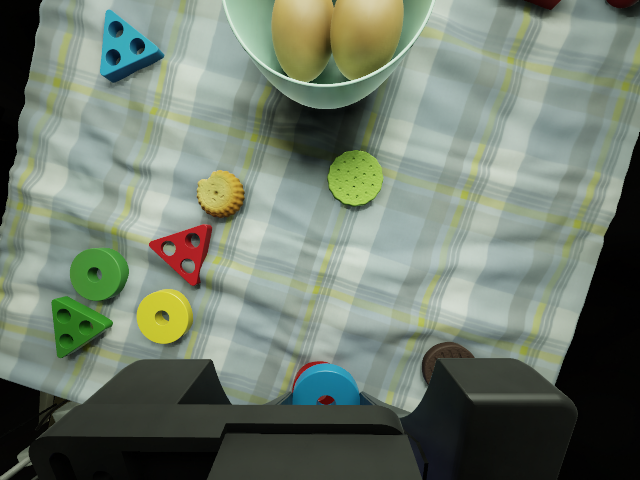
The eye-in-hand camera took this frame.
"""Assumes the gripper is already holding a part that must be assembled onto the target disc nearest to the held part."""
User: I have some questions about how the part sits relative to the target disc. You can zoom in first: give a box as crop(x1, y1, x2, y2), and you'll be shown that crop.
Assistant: crop(250, 300, 430, 480)
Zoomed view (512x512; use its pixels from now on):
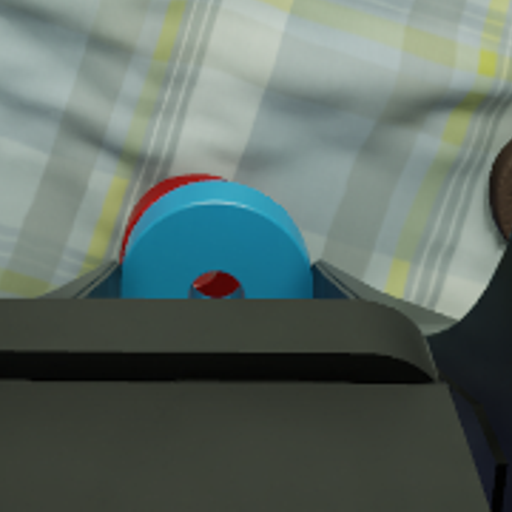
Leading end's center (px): [216, 271]
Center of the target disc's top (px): [196, 264]
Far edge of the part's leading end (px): [213, 362]
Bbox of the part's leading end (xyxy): [123, 179, 310, 362]
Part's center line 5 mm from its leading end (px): [216, 288]
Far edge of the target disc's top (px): [193, 339]
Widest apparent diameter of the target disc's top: 156 px
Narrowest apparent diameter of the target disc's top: 147 px
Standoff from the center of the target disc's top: 0.0294 m
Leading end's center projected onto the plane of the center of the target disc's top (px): [217, 190]
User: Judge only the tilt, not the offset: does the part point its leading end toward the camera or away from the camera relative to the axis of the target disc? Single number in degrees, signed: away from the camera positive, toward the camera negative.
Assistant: 1
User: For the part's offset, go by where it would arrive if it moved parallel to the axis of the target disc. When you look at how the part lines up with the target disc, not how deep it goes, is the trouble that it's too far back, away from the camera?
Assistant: No
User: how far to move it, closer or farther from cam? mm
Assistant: farther, 22.4 mm
